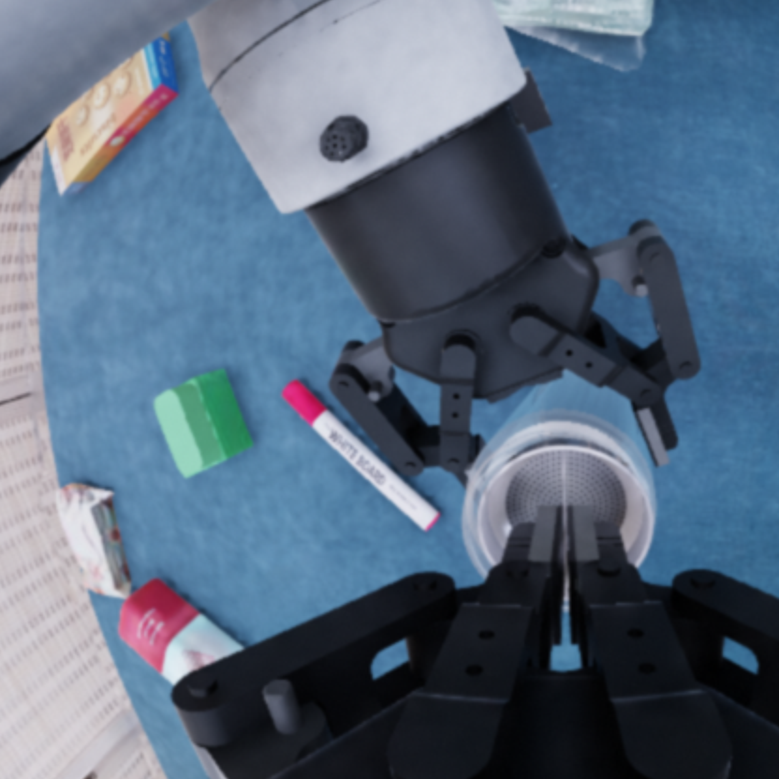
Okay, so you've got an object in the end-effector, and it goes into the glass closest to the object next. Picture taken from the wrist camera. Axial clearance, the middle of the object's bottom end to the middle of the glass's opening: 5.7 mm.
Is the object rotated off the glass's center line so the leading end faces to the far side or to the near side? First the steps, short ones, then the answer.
If it were straight, the object would be seen about 23° from end-on
It's seen about 26° from end-on
Its tail end leans 26 - 23 = 3° to the far side, so its leading end points to the near side
Answer: Near side

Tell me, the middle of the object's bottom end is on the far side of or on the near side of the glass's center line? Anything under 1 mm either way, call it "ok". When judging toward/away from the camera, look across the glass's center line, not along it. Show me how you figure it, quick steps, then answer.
Leading end at [565, 506], glass at [552, 534]
Gap along the axis ≈ 5.7 mm
Pushed straight in, it lands at [567, 499]
Its miss has a component of 37.7 px to the near side
Scale that way ≈ 2.82 px/mm
Offset = 37.7 / 2.82 = 13.4 mm
Answer: Near side

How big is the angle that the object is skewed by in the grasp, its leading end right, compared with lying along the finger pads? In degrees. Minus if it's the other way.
1

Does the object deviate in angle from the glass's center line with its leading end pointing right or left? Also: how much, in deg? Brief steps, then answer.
Leading end at [565, 506]
30 mm back along its center line: [563, 556]
If it were straight, that would be at [554, 549]
The difference has a component of 10.9 px right
At about 3.83 px/mm, that's 10.9 / 3.83 = 2.8 mm
Its tail end leans asin(2.8 / 30) = 5° that way, so its leading end points left
Answer: Left, 5°

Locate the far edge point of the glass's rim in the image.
[533, 602]

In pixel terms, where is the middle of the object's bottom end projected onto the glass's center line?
[550, 541]
